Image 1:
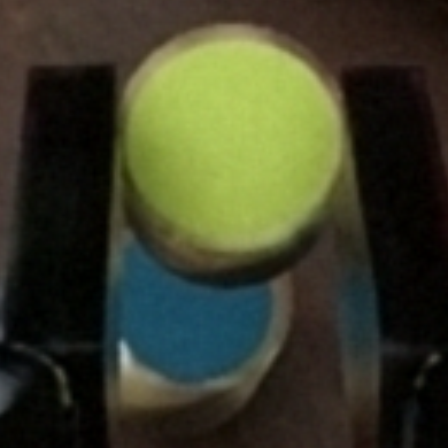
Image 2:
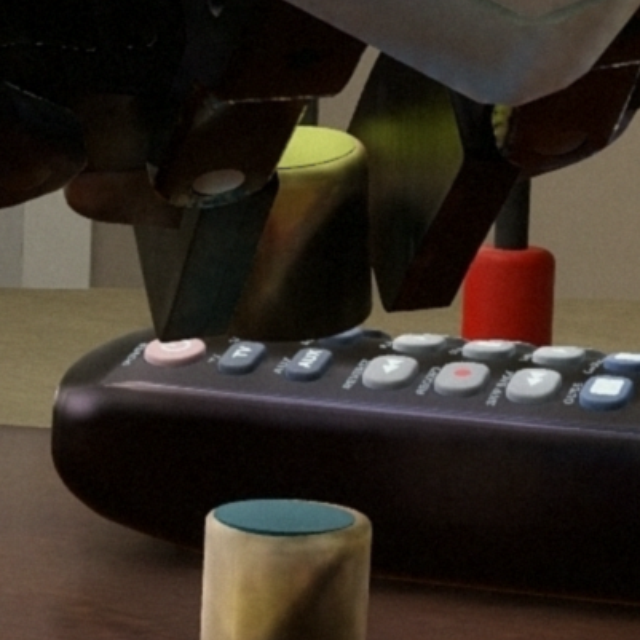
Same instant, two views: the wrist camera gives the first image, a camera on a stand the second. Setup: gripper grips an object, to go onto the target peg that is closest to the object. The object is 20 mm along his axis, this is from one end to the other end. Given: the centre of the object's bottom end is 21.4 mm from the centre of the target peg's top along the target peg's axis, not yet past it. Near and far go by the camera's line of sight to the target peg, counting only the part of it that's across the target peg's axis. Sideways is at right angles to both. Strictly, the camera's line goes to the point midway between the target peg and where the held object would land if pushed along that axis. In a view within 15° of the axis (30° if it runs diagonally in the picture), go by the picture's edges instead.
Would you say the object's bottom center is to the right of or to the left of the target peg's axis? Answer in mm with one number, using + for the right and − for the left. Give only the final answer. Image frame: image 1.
-1.4
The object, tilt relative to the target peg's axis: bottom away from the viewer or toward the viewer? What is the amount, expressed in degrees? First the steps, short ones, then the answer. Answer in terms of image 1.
Bottom at (227, 184)
10 mm back along its center line: (230, 160)
If it were straight, that would be at (246, 140)
The difference has a component of 23.1 px toward the viewer
At about 11.27 px/mm, that's 23.1 / 11.27 = 2.0 mm
Its tail end leans asin(2.0 / 10) = 12° that way, so its bottom points away from the viewer
Answer: 12° away
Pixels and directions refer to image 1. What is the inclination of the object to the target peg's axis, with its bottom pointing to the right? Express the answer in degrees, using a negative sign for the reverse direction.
+3
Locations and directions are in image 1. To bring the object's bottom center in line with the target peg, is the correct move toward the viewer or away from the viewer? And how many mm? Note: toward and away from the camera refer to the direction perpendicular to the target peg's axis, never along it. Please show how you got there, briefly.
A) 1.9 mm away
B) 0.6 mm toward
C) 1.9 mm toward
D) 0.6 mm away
Image 1: bottom at (227, 184), target peg at (198, 290)
Image 2: bottom at (288, 316), target peg at (289, 513)
Let g be the gap along the axis, d the offset away from image 1's camera, and s the offset to the right in image 1
s ≈ -1.4 mm
In image 1 it looks 9.3 mm out along the axis: 0.35 g + 0.94 d + 0.01 s = 9.3
In image 2 it looks 21.4 mm out along the axis: 0.98 g + 0.21 d - 0.03 s = 21.4
Solving: g = 21.4 mm, d = 1.9 mm
Answer: C
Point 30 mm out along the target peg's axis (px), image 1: (250, 174)
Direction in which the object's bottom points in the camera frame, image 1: [0.00, 0.15, 0.99]
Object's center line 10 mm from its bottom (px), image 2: (284, 229)
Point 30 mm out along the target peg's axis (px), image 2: (302, 241)
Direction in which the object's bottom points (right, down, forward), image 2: [0.01, 0.94, 0.33]
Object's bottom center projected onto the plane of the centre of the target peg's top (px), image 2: (279, 508)
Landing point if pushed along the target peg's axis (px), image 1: (192, 266)
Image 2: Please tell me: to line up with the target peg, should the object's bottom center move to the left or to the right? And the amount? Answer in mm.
1.2 mm right
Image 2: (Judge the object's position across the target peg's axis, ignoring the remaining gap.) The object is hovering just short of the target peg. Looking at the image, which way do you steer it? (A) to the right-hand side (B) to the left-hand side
A
